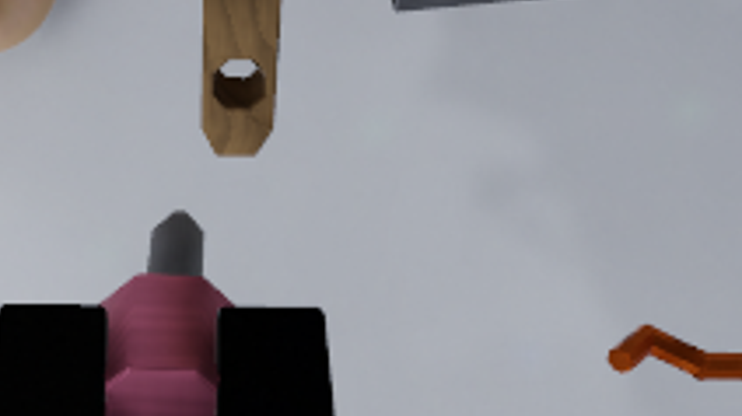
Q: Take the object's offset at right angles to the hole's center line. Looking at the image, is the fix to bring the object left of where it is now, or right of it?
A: The fix is to bring it right.
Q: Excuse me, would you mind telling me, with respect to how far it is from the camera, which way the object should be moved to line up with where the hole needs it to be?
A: Farther from the camera
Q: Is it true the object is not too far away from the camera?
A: Yes
